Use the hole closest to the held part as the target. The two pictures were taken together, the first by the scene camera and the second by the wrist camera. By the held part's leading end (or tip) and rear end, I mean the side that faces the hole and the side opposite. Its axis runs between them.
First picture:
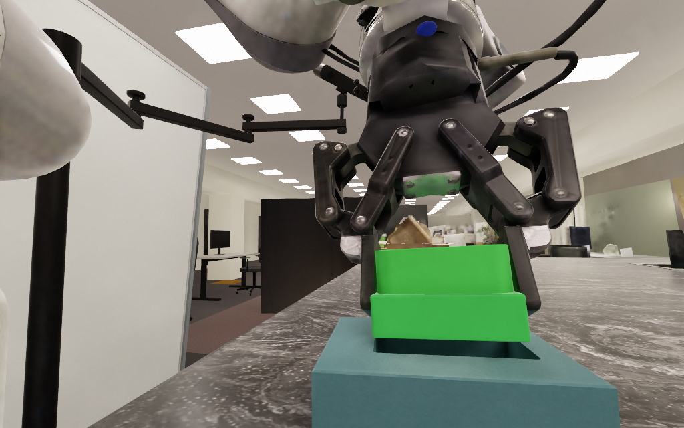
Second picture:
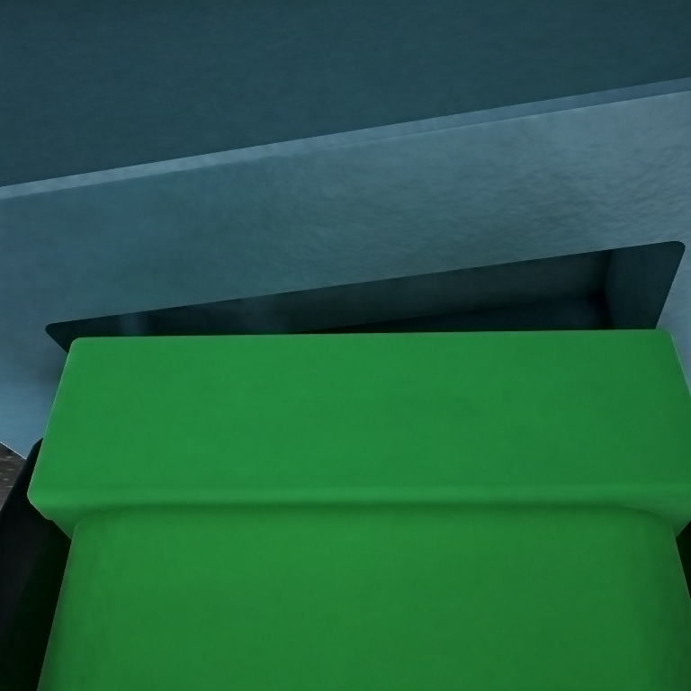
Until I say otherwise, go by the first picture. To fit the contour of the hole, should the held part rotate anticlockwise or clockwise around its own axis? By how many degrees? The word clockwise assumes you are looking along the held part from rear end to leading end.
Anticlockwise, 8°
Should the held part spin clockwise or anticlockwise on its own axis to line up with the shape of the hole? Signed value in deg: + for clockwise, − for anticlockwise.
-8
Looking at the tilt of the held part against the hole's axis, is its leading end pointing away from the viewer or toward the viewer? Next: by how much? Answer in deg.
Toward, 5°
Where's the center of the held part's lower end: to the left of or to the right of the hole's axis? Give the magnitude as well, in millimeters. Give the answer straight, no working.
0 mm
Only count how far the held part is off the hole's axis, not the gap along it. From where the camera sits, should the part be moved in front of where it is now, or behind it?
behind
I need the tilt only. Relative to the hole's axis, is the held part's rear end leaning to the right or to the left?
Left
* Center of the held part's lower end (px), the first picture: (444, 331)
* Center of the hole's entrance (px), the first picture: (445, 341)
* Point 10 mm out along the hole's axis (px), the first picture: (445, 319)
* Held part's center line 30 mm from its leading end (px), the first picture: (438, 266)
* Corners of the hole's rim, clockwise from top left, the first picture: (375, 327), (506, 331), (542, 359), (373, 352)
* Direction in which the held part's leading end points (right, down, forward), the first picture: [0.04, 0.98, -0.17]
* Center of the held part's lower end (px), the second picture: (368, 408)
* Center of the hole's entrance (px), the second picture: (369, 365)
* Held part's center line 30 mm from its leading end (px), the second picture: (370, 673)
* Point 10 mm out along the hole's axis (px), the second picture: (375, 440)
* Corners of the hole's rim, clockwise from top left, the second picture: (38, 325), (689, 238), (629, 396), (163, 446)
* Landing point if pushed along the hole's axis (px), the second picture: (366, 372)
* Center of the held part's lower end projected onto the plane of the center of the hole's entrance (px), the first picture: (445, 342)
